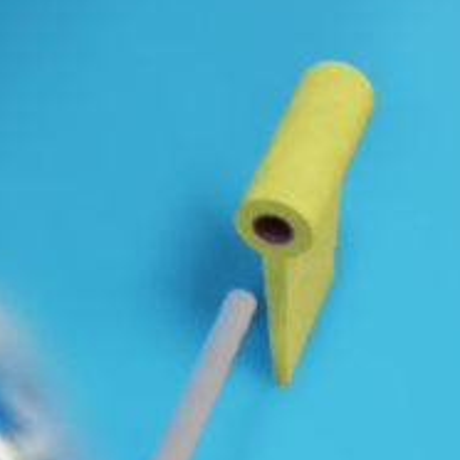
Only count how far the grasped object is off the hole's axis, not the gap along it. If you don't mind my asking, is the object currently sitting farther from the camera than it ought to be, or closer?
closer
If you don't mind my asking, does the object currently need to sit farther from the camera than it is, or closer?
farther
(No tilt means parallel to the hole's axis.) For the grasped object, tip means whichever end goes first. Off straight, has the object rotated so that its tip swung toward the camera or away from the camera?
Away from the camera
